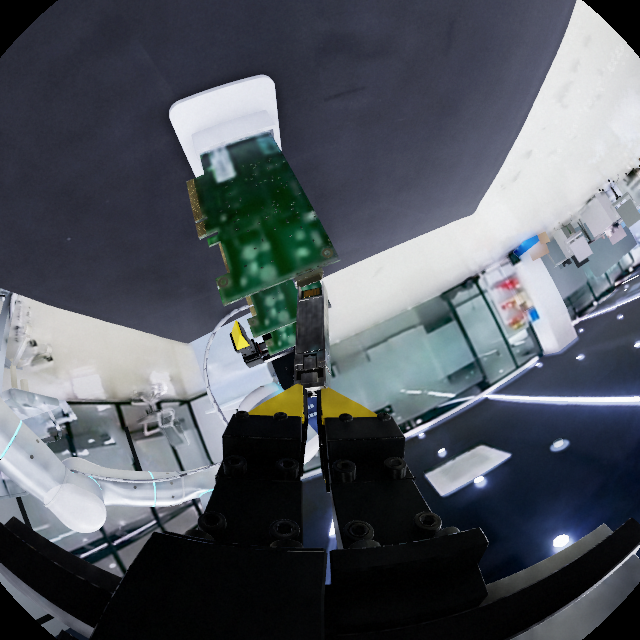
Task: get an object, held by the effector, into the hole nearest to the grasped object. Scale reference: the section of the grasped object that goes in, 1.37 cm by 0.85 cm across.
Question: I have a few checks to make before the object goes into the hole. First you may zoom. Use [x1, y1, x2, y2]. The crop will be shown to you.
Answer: [270, 230, 420, 380]
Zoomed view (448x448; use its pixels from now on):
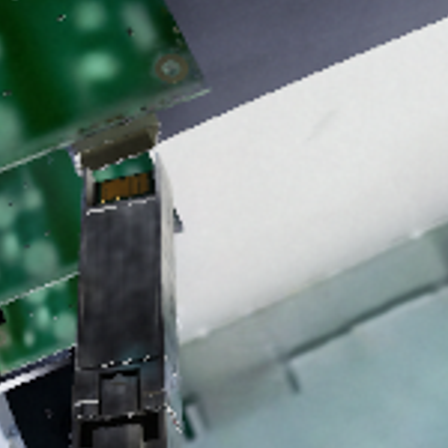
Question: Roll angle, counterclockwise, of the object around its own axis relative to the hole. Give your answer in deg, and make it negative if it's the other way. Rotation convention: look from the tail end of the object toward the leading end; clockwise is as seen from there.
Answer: +12
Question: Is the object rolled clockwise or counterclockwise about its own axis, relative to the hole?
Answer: Counterclockwise
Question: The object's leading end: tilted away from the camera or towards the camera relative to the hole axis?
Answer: Away
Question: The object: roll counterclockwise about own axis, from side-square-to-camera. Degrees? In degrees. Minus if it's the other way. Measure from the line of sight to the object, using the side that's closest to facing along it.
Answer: +17
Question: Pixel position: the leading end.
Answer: (127, 172)
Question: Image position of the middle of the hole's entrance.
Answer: (118, 150)
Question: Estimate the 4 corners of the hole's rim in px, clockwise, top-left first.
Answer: (79, 153), (156, 123), (155, 147), (82, 175)
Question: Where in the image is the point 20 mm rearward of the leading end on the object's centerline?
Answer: (127, 266)
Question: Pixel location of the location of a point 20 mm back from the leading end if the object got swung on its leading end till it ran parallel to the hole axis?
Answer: (174, 276)
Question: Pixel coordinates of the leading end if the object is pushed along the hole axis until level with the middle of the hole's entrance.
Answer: (118, 151)
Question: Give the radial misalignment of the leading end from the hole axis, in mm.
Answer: 0.5 mm
